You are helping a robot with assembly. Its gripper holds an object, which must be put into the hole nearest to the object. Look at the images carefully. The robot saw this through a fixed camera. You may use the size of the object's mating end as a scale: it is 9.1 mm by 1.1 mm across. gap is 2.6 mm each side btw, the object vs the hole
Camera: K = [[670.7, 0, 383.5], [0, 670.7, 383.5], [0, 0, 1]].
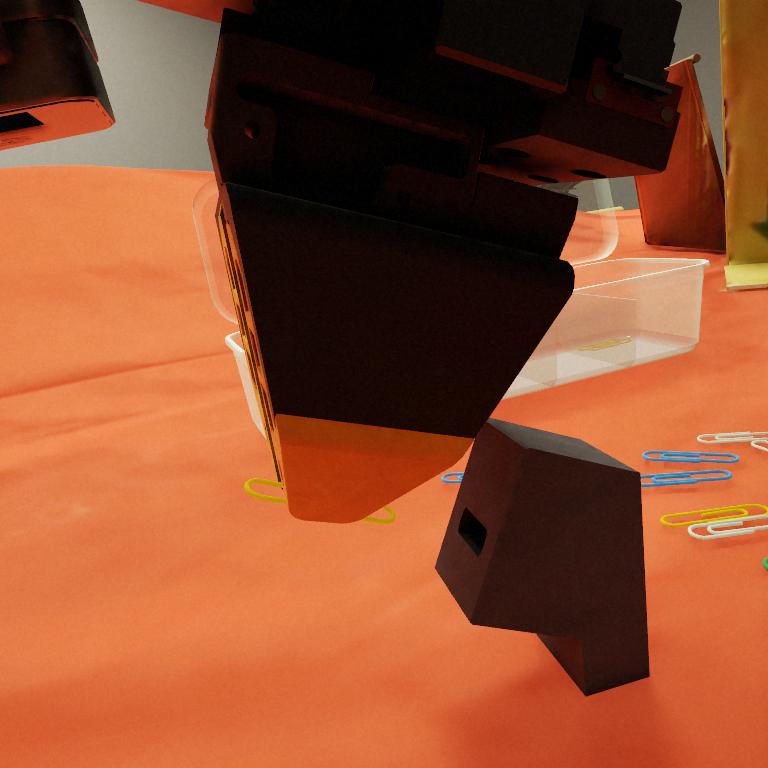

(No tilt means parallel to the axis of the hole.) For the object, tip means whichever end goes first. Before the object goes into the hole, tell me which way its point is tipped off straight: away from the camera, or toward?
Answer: Away
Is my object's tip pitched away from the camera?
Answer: Yes.
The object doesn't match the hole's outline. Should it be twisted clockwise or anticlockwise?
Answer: anticlockwise
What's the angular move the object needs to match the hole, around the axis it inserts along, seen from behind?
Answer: 10 degrees counterclockwise
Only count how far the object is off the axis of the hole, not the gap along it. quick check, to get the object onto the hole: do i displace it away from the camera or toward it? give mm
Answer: toward the camera, 8.1 mm
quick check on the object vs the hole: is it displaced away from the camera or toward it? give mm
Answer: away from the camera, 8.1 mm
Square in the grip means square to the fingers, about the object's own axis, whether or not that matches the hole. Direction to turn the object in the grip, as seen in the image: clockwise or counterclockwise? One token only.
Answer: counterclockwise
